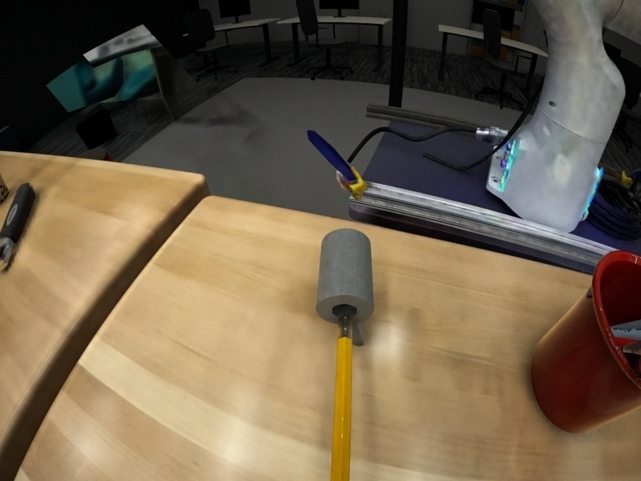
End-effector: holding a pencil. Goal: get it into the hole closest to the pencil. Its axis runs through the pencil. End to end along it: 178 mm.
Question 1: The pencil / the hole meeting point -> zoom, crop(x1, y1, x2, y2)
crop(300, 260, 400, 360)
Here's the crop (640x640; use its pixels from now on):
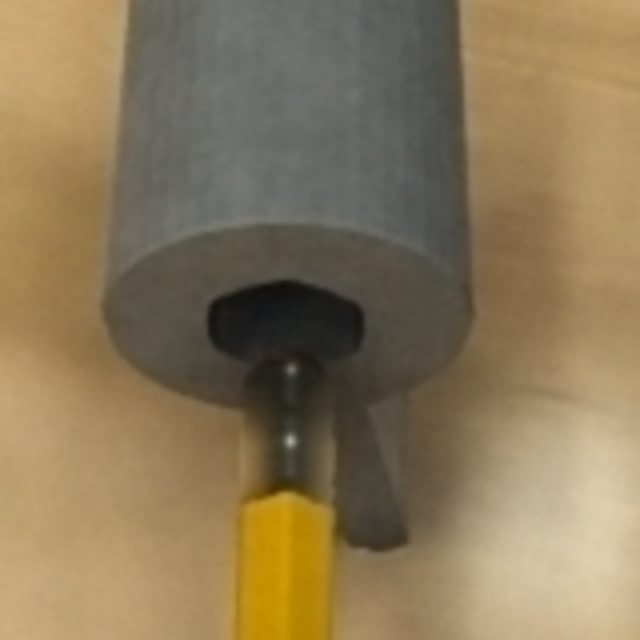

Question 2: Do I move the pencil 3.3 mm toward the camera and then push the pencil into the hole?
No. Tilt the pencil's back end 9° away from the camera, pivoting on its leading end. Then make that move, and push it straight in.
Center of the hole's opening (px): [287, 326]
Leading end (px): [288, 369]
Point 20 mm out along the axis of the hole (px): [280, 554]
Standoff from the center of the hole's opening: 2.1 mm
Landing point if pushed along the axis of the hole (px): [288, 347]
